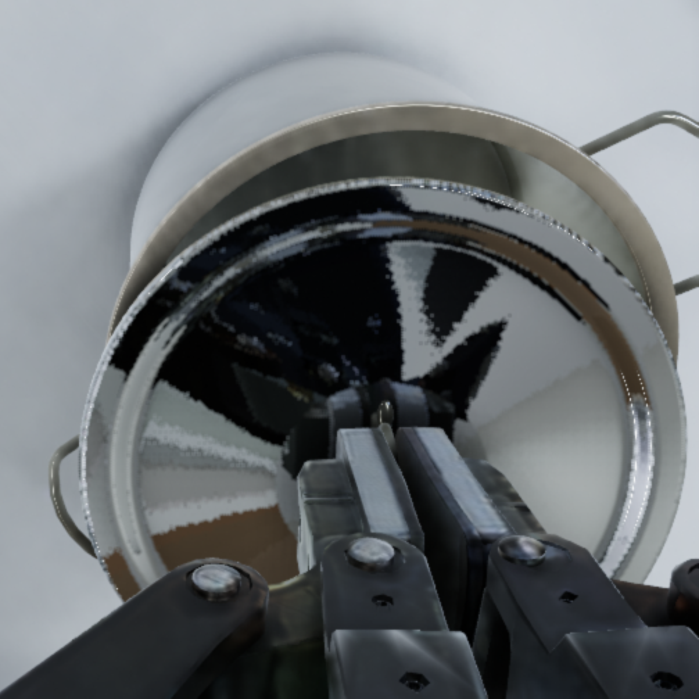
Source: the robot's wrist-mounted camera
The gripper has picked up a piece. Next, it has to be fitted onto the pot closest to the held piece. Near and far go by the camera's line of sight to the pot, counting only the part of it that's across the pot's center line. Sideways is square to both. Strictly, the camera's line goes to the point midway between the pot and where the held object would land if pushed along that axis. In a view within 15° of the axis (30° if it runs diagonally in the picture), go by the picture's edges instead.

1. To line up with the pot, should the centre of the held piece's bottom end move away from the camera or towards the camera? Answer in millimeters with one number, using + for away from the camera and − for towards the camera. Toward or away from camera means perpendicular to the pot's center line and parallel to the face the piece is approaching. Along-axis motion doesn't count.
-10
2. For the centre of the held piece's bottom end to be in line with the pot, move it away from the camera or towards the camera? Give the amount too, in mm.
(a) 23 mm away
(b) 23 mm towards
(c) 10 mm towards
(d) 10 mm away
c
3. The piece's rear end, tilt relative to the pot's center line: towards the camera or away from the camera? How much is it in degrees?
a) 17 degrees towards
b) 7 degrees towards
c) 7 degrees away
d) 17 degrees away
b
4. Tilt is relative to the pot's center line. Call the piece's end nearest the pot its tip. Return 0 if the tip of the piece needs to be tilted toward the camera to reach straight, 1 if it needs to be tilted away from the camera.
0
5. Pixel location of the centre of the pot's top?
(390, 386)
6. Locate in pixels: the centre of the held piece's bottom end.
(377, 469)
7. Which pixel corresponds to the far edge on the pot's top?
(474, 597)
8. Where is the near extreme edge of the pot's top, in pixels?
(286, 127)
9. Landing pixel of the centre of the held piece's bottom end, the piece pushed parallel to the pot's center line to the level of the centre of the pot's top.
(368, 446)
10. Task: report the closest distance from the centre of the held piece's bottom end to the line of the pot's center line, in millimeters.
12 mm
